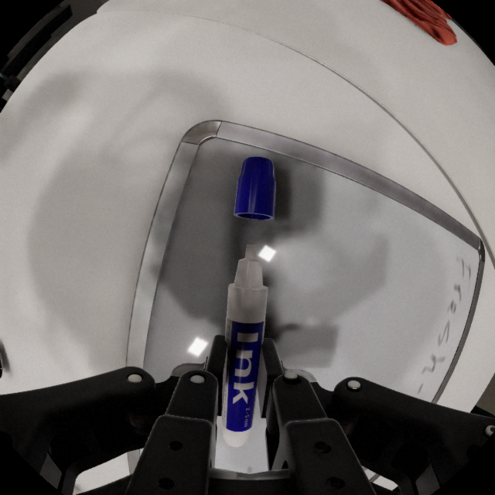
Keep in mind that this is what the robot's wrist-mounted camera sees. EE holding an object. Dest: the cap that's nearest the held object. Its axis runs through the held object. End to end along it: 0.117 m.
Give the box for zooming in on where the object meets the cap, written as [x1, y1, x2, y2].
[190, 200, 340, 350]
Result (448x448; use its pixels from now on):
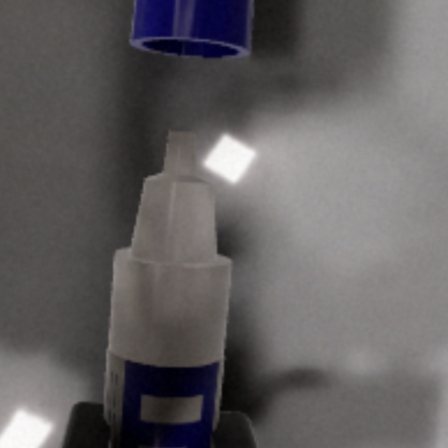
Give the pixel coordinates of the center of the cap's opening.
(190, 48)
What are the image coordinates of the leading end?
(182, 132)
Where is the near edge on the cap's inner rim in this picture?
(190, 40)
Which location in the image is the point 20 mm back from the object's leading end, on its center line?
(172, 266)
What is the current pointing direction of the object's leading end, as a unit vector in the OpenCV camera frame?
[0.08, -1.00, 0.03]
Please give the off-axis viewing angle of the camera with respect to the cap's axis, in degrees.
81°
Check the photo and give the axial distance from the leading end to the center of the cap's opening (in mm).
12.9 mm
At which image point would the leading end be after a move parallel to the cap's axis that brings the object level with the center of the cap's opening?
(190, 46)
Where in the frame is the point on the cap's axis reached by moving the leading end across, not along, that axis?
(182, 132)
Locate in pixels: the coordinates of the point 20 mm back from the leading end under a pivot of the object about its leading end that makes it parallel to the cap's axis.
(170, 266)
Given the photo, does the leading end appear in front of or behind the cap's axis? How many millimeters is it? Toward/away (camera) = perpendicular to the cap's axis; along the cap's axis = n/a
Unclear from this view: probably between 10.0 mm in front and 0.0 mm. A closer look or another angle would help.
